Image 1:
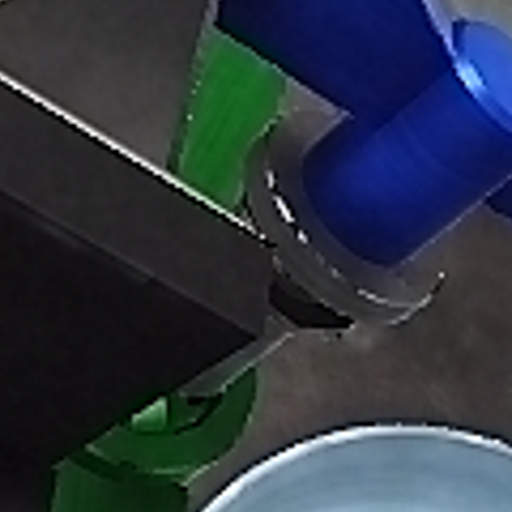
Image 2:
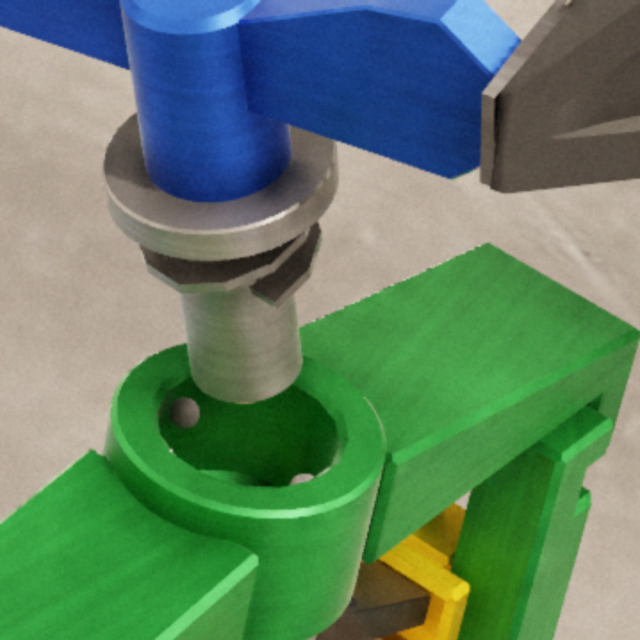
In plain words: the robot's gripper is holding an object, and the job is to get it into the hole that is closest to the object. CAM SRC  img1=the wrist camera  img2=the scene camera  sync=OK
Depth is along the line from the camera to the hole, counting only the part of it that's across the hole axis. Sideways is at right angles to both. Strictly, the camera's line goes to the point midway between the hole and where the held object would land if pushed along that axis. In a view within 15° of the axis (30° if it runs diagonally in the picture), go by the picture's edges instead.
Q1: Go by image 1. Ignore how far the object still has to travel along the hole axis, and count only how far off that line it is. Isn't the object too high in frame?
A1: No
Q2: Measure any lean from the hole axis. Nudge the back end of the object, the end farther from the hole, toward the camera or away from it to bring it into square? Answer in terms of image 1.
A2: Toward the camera
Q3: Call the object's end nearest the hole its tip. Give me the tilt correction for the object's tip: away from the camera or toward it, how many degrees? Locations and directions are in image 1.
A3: Away from the camera, 15°
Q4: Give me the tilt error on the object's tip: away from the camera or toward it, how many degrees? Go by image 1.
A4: Toward the camera, 15°
